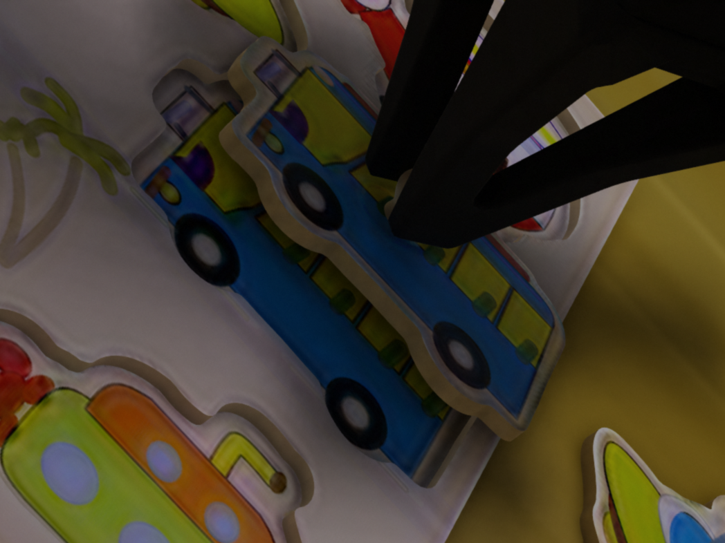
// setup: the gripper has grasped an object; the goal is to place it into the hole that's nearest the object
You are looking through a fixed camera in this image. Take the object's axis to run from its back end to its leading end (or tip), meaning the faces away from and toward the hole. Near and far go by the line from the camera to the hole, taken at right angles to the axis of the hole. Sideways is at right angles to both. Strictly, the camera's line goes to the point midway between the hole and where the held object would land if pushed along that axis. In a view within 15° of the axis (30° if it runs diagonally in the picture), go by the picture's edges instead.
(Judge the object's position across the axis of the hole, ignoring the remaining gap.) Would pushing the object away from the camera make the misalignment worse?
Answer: Yes
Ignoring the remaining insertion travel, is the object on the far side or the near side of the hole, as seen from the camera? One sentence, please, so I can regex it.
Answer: It is on the far side.
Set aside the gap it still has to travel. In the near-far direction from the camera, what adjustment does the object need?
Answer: Move it nearer the camera.
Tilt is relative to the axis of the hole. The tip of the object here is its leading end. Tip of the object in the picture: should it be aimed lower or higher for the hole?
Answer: higher
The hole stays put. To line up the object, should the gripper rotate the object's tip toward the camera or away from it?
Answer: Rotate the tip 6° away from the camera.
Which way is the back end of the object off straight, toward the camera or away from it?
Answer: Away from the camera, by 6°.
